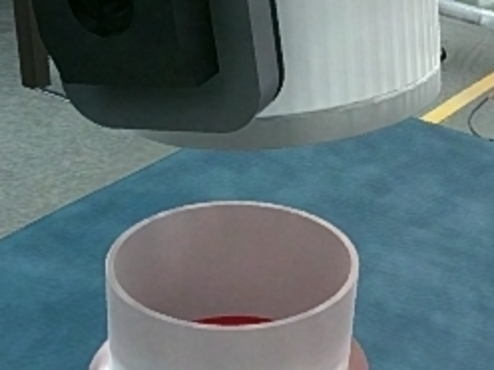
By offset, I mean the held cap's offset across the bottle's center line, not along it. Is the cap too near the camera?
No
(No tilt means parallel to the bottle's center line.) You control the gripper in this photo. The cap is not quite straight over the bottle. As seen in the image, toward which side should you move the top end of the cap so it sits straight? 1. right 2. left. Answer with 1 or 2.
1
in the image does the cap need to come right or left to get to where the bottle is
left
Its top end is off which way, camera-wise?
Away from the camera.
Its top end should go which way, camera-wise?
Toward the camera.
